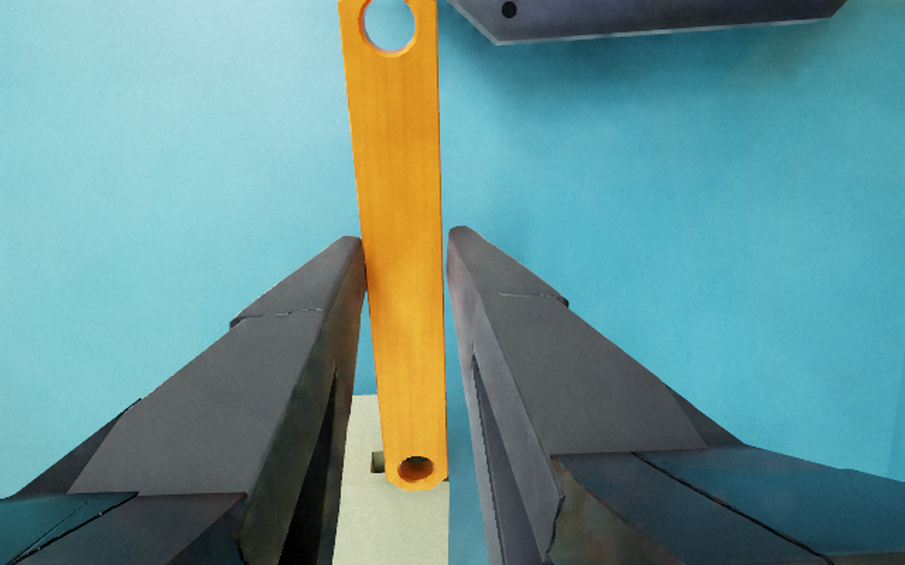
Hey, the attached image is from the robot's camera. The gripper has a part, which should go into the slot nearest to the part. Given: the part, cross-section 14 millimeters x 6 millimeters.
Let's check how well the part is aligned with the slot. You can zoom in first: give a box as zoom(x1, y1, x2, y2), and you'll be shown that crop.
zoom(270, 285, 550, 565)
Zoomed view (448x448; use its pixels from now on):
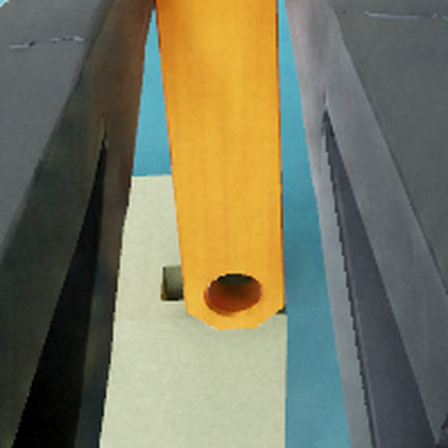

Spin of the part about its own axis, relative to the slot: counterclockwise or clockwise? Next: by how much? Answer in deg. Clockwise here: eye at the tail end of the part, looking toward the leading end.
0°

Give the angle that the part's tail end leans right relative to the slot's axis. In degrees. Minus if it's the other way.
-1

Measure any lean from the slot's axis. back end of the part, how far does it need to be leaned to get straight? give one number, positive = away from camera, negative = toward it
-4°

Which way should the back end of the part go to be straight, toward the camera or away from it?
Toward the camera, by 4°.

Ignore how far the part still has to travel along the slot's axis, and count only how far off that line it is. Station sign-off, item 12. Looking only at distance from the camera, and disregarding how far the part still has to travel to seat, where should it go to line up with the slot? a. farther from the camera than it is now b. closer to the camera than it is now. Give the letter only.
a

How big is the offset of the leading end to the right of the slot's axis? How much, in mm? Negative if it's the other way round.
3.9

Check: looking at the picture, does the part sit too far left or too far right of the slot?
Too far right

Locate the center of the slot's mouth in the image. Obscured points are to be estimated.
[209, 281]

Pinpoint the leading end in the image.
[236, 313]

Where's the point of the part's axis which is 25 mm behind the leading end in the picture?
[228, 182]

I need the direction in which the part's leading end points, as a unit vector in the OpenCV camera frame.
[0.01, 0.88, 0.48]

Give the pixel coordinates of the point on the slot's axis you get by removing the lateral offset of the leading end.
[208, 272]

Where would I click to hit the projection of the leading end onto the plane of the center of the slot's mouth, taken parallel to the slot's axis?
[237, 322]
